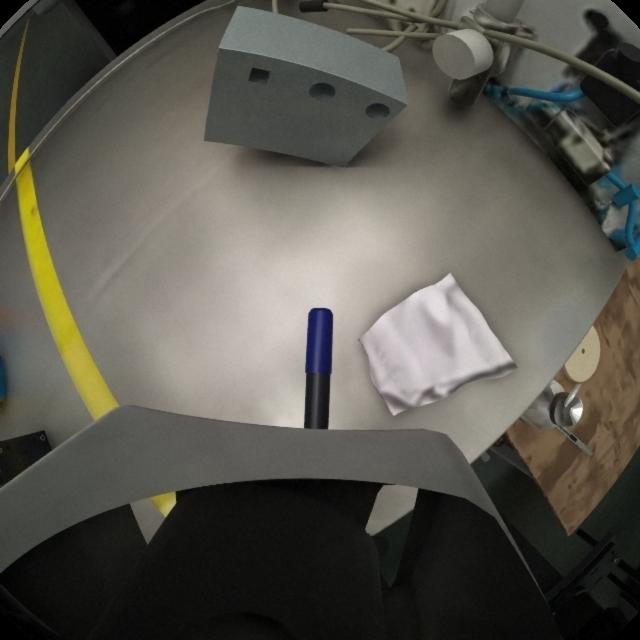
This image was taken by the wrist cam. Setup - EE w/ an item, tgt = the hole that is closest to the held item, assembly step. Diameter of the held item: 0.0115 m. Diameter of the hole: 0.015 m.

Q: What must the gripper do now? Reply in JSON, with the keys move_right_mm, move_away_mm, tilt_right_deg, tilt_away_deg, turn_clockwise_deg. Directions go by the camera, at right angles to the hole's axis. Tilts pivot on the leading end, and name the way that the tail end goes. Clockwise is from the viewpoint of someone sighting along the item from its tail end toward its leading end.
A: {"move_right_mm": -2.2, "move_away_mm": -6.8, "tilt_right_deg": 1, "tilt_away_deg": 7, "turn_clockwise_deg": 0}
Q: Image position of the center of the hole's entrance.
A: (322, 92)
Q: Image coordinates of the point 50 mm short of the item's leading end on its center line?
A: (316, 423)
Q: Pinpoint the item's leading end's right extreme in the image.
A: (332, 310)
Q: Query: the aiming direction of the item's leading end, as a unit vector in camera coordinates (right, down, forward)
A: [0.04, -0.98, 0.20]
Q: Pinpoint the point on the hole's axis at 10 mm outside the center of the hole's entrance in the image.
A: (322, 103)
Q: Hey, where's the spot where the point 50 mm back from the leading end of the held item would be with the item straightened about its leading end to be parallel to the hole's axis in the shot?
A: (318, 420)
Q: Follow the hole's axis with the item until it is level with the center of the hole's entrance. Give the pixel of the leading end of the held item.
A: (326, 99)
